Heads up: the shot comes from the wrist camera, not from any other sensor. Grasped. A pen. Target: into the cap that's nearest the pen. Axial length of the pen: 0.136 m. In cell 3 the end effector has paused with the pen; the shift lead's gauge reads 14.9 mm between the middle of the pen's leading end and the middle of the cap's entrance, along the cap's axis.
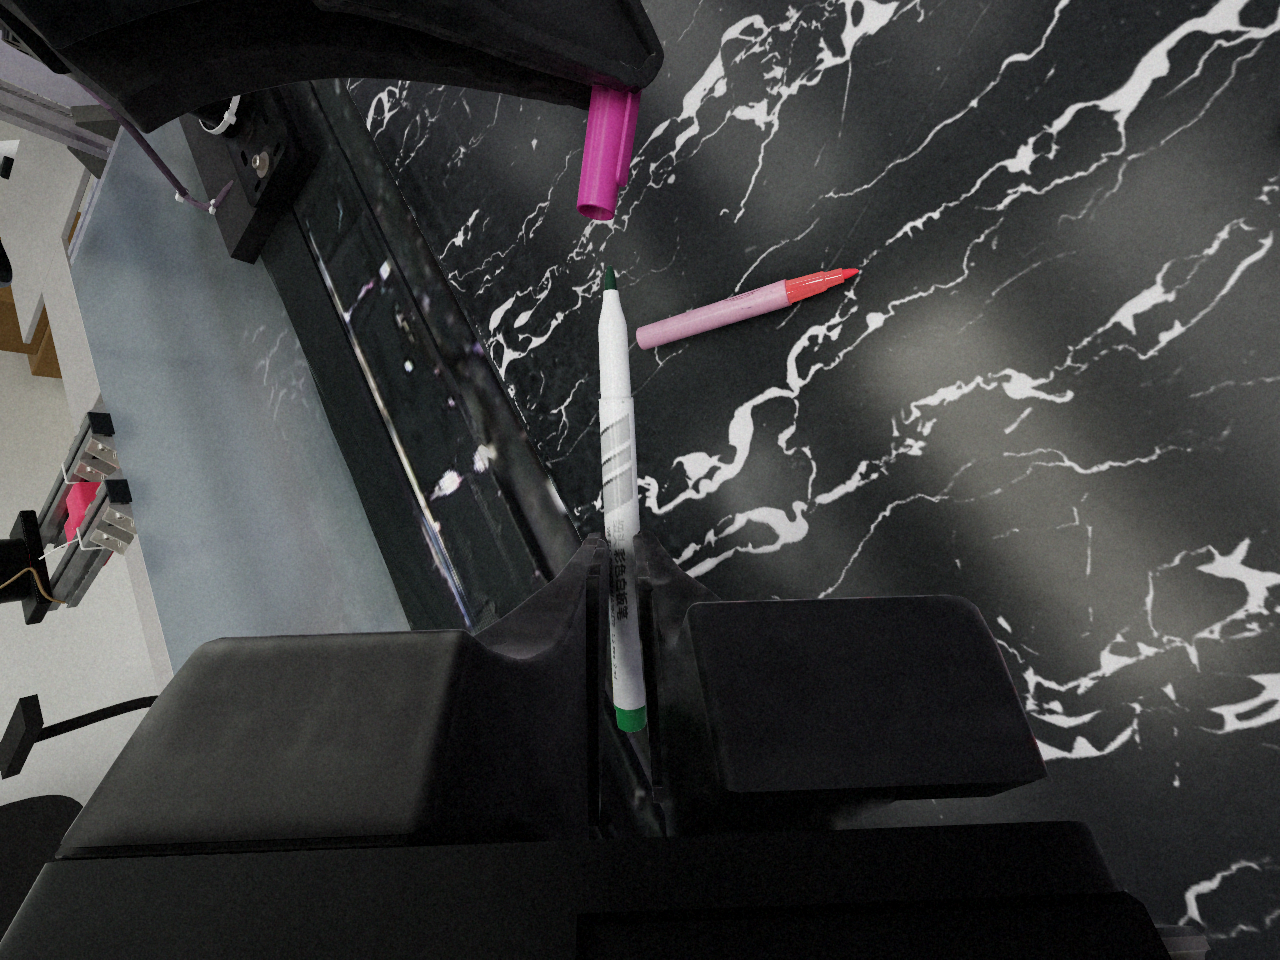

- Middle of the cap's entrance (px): [595, 212]
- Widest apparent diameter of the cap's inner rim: 33 px
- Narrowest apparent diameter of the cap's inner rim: 12 px
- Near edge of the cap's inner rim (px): [596, 206]
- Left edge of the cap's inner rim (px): [579, 209]
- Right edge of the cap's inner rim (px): [611, 216]
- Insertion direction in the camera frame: [0.16, -0.98, -0.12]
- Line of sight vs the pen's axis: 74°
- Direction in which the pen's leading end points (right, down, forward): [-0.04, -0.99, -0.13]
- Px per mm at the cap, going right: 3.6
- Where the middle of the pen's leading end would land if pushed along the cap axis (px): [618, 209]
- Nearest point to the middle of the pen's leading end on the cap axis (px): [587, 267]
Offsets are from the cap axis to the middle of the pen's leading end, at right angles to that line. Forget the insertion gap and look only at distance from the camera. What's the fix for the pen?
Move it away from the camera.
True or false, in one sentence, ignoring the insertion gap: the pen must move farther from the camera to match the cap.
True, it must move farther from the camera.
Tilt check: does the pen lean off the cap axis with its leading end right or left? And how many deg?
Left, 12°
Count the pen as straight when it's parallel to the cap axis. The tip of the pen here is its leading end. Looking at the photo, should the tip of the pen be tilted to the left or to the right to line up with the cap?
To the right.
